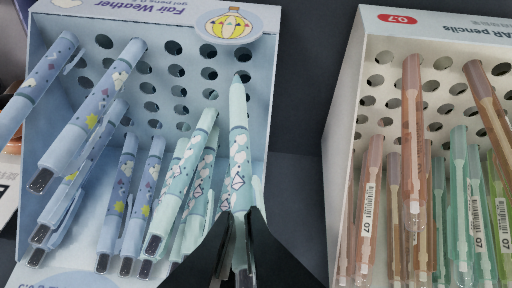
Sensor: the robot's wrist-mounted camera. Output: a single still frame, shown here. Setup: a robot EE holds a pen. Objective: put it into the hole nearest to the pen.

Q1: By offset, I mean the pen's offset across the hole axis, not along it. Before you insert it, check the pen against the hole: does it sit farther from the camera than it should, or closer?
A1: Closer
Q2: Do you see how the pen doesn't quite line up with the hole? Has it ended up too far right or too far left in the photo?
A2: It's ended up too far left.
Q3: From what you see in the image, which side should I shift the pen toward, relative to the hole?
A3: The right
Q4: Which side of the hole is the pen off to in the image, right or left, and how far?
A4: Left, 4.1 mm
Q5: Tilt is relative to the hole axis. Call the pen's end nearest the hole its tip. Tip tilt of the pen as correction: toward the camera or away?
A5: As correction, the tip should be tilted 2° away from the camera.
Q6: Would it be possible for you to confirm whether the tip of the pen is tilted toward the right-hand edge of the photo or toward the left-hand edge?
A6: It is tilted toward the left-hand edge.
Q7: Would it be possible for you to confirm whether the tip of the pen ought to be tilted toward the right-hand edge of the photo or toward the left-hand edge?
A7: It ought to be tilted toward the right-hand edge.
